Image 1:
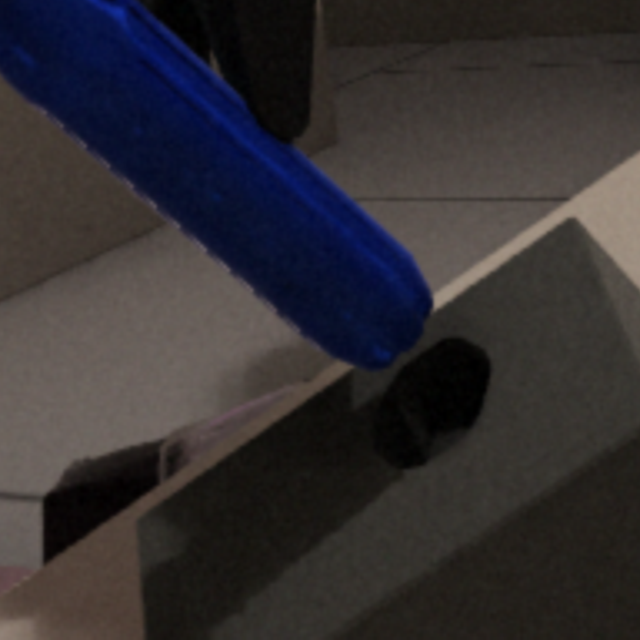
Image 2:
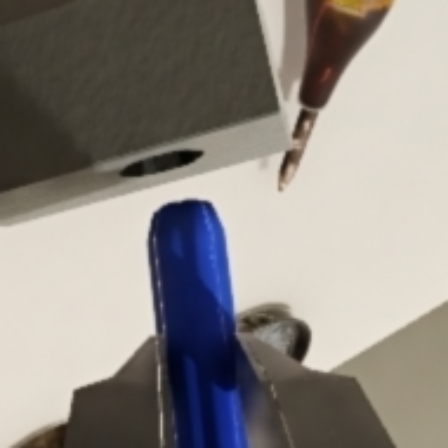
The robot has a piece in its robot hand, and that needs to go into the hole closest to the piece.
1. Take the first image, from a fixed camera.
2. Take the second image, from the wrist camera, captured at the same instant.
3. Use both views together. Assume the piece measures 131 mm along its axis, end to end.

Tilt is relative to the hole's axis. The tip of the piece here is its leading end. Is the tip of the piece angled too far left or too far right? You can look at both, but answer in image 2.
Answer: Too far right
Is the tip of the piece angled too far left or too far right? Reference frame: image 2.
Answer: Too far right
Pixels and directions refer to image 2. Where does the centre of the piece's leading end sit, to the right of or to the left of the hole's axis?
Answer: Right
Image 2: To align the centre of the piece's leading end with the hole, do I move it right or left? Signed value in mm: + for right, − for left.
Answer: -2
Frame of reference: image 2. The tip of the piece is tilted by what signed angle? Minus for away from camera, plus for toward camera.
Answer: -6°
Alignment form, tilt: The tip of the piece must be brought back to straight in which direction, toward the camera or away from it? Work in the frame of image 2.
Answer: The tip must be brought back 6° toward the camera.
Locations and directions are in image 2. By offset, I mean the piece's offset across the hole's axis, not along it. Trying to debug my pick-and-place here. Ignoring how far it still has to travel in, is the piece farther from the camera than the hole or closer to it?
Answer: Closer
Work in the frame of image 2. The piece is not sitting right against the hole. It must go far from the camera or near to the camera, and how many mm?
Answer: Far from the camera, by 2 mm.
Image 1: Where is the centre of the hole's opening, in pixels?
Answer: (430, 401)
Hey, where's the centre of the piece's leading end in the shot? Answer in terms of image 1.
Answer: (401, 334)
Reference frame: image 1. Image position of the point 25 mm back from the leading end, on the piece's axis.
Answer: (242, 191)
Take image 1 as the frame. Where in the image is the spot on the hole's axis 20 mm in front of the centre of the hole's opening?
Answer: (322, 296)
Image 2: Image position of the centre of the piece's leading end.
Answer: (182, 204)
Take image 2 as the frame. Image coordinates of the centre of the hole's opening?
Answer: (161, 163)
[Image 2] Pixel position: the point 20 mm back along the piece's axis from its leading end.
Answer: (194, 314)
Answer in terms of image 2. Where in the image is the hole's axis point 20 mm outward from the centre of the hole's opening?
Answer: (185, 270)
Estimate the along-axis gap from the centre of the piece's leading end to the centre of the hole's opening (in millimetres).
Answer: 8
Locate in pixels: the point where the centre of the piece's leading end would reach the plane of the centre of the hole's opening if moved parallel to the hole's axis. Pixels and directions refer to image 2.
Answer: (172, 158)
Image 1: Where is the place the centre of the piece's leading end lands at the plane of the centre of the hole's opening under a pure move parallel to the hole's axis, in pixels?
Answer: (445, 377)
